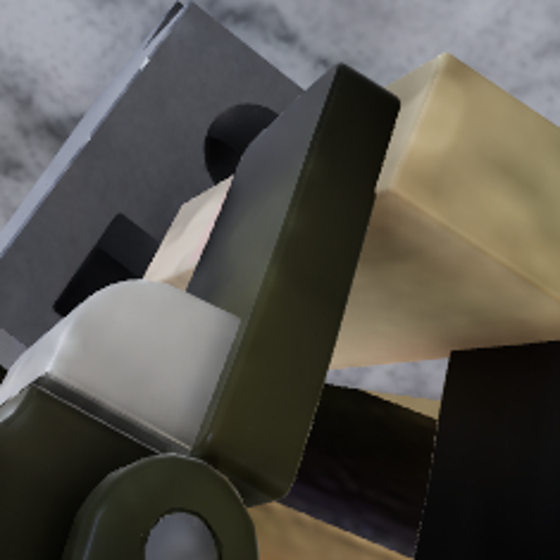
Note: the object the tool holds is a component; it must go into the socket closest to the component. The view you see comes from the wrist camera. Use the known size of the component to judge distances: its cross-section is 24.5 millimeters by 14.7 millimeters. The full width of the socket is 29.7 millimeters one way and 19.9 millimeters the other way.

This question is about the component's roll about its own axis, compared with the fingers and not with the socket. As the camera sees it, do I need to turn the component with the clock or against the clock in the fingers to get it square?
against
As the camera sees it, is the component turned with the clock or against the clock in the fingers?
with
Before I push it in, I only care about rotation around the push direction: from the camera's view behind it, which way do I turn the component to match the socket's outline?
Clockwise
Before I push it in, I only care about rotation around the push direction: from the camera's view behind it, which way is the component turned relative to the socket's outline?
Counterclockwise
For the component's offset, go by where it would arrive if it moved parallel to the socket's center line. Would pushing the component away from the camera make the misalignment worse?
Yes
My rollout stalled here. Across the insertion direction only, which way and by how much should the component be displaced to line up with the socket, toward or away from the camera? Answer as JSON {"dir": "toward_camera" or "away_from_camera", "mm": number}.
{"dir": "toward_camera", "mm": 2.9}
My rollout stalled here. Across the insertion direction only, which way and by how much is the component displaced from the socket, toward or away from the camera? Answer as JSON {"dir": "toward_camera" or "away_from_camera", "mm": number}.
{"dir": "away_from_camera", "mm": 2.9}
